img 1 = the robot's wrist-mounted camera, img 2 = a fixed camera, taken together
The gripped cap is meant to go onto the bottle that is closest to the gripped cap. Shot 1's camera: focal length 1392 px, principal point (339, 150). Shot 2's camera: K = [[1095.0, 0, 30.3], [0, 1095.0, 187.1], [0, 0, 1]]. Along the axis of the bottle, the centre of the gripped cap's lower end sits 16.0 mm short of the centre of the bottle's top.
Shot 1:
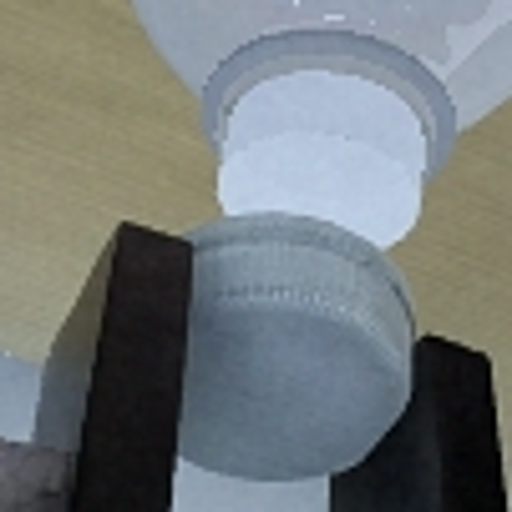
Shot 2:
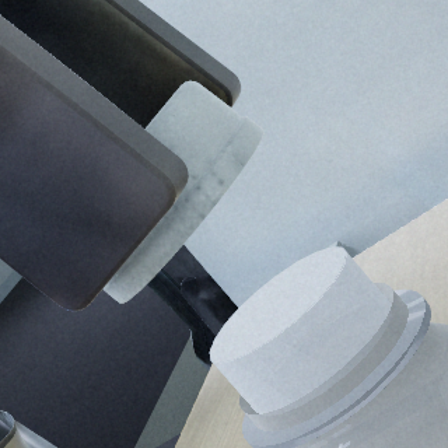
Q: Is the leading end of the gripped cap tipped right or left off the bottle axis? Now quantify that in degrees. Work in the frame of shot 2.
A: right, 10 degrees
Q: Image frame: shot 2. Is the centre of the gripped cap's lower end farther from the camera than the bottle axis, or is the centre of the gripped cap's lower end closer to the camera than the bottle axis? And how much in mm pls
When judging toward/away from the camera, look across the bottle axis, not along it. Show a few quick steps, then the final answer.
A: Shot 2: leading end at (191, 217), bottle at (275, 303)
Shot 1: leading end at (274, 313), bottle at (318, 200)
Let g be the gap along the axis, d the offset away from shot 2's camera, and s the offset to the right in shot 2
s ≈ -0.8 mm
In shot 2 it looks 14.6 mm out along the axis: 0.96 g + 0.27 d = 14.6
In shot 1 it looks -2.9 mm across the axis (right is positive): 1.0 d + 0.07 s = -2.9
Solving: g = 16.0 mm, d = -2.8 mm
=> closer, 2.8 mm
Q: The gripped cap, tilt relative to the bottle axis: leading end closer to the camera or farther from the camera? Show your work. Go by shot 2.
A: If it were straight, the gripped cap would be seen about 81° from end-on
It's seen about 85° from end-on
Its rear end leans 85 - 81 = 4° farther from the camera, so its leading end points closer to the camera
=> closer
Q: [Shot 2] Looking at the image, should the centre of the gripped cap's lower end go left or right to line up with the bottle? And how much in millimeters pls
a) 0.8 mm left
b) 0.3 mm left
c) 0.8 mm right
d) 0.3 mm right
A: c
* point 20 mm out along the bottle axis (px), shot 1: (298, 354)
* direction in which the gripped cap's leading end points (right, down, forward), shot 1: [0.01, -0.63, 0.77]
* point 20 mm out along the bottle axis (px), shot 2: (173, 186)
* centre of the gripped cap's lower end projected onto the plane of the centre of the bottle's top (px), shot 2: (274, 312)
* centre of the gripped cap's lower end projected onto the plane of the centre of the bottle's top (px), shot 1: (292, 193)
